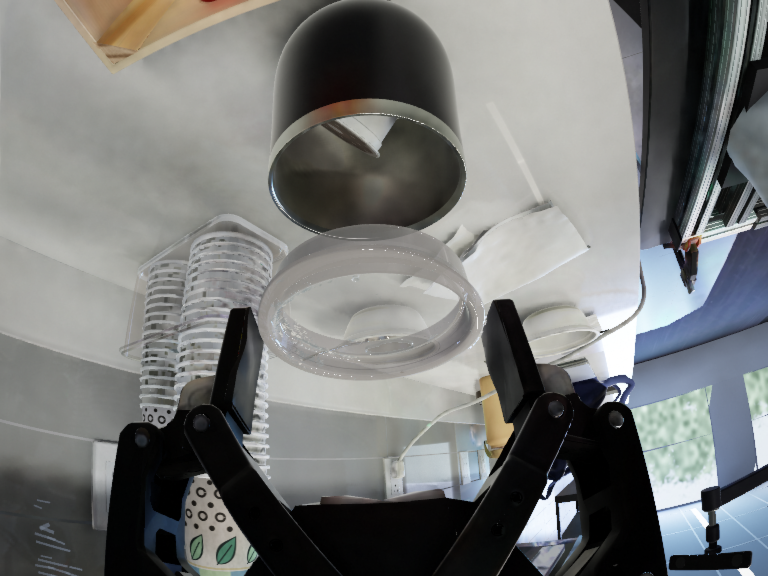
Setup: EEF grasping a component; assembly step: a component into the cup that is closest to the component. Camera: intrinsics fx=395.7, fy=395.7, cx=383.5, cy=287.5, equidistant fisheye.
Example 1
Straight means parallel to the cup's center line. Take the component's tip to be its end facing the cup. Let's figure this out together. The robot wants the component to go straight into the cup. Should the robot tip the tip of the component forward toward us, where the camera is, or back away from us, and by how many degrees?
Forward toward us, 12 degrees.

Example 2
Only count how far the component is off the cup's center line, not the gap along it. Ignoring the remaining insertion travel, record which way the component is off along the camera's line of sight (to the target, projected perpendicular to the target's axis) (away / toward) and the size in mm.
Away, 11.8 mm

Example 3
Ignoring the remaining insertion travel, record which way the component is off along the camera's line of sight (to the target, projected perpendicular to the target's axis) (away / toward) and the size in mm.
Away, 11.8 mm

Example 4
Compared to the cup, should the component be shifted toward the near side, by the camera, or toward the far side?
Toward the near side, 11.8 mm.
